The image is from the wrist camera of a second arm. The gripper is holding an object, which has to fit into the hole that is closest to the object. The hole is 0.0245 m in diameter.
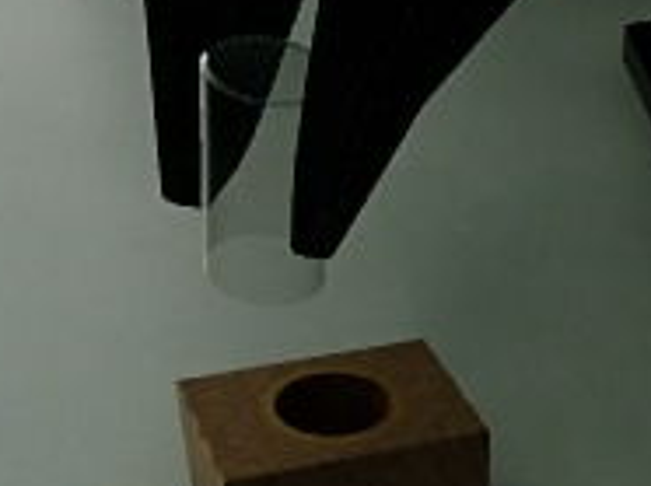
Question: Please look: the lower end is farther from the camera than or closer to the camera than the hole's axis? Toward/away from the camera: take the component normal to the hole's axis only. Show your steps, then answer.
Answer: Lower end at (265, 270), hole at (333, 403)
Gap along the axis ≈ 26.8 mm
Pushed straight in, it lands at (276, 389)
Its miss has a component of 16.5 px farther from the camera
Scale that way ≈ 2.57 px/mm
Offset = 16.5 / 2.57 = 6.4 mm
So: farther
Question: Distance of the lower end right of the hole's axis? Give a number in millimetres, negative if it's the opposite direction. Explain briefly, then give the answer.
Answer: Lower end at (265, 270), hole at (333, 403)
Gap along the axis ≈ 26.8 mm
Pushed straight in, it lands at (276, 389)
Its miss has a component of 55.0 px left
Scale that way ≈ 4.79 px/mm
Offset = 55.0 / 4.79 = 11.5 mm
So: -11.5
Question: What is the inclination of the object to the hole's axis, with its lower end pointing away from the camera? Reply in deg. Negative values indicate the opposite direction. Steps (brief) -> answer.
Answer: If it were straight, the object would be seen about 63° from end-on
It's seen about 56° from end-on
Its rear end leans 63 - 56 = 7° closer to the camera, so its lower end points farther from the camera
So: 7
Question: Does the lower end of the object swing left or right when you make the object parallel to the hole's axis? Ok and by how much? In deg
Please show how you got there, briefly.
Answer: Lower end at (265, 270)
30 mm back along its center line: (267, 125)
If it were straight, that would be at (249, 115)
The difference has a component of 17.2 px right
At about 5.58 px/mm, that's 17.2 / 5.58 = 3.1 mm
Its rear end leans asin(3.1 / 30) = 6° that way, so its lower end points left
So: right, 6 degrees
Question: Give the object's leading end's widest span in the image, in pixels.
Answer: 123 px
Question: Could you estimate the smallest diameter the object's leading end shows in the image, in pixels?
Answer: 70 px
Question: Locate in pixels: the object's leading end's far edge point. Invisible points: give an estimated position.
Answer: (263, 235)
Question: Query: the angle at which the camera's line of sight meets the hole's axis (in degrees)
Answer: 58 degrees
